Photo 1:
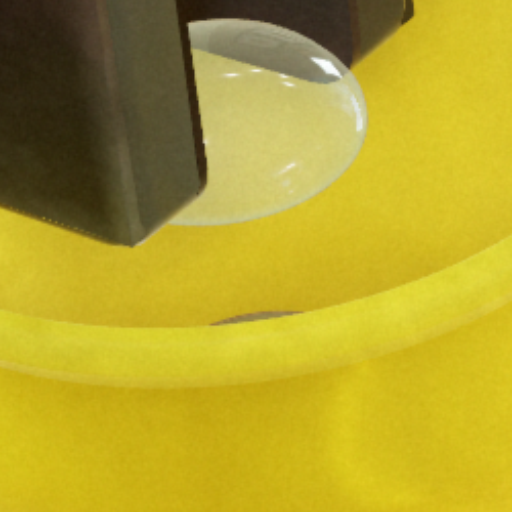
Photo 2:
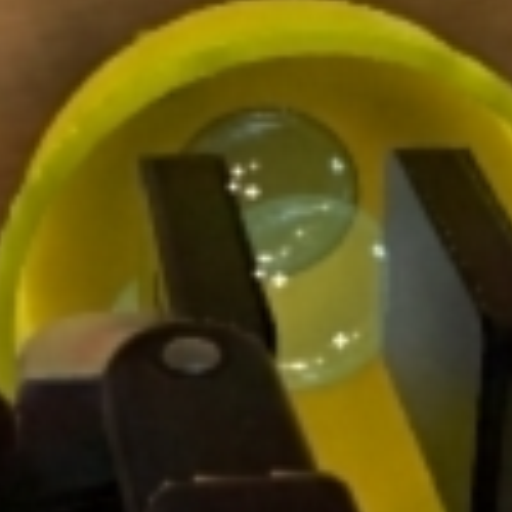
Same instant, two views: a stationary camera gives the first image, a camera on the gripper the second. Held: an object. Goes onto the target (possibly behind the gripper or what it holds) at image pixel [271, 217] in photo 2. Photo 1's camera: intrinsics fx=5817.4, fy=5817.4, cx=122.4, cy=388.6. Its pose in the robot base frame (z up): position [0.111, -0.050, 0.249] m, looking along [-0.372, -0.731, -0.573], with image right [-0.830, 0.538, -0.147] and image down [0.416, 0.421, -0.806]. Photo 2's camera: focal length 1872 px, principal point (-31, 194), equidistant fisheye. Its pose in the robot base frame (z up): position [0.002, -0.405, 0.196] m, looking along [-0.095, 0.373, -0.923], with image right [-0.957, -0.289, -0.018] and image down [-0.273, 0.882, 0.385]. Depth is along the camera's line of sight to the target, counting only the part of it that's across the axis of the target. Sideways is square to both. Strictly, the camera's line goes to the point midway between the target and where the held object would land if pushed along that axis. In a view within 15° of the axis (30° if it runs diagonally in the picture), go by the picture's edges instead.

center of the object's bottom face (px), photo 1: (218, 158)
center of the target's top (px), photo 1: (251, 350)
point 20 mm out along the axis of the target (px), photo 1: (210, 109)
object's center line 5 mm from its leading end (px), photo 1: (212, 96)
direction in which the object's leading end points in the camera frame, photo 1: [0.09, 0.81, 0.58]
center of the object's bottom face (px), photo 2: (294, 281)
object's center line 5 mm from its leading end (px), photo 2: (302, 306)
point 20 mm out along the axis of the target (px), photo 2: (298, 301)
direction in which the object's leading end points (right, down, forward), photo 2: [-0.01, -0.43, 0.90]
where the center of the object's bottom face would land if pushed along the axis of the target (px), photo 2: (272, 215)
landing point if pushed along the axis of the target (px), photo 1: (250, 349)
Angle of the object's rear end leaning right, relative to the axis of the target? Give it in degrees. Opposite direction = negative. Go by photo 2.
1
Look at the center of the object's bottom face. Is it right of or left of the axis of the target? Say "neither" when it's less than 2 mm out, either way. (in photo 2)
neither
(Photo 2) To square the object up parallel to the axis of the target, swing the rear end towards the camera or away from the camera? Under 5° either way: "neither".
neither
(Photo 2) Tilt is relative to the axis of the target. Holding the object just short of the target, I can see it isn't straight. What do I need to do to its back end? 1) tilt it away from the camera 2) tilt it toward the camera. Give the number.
2
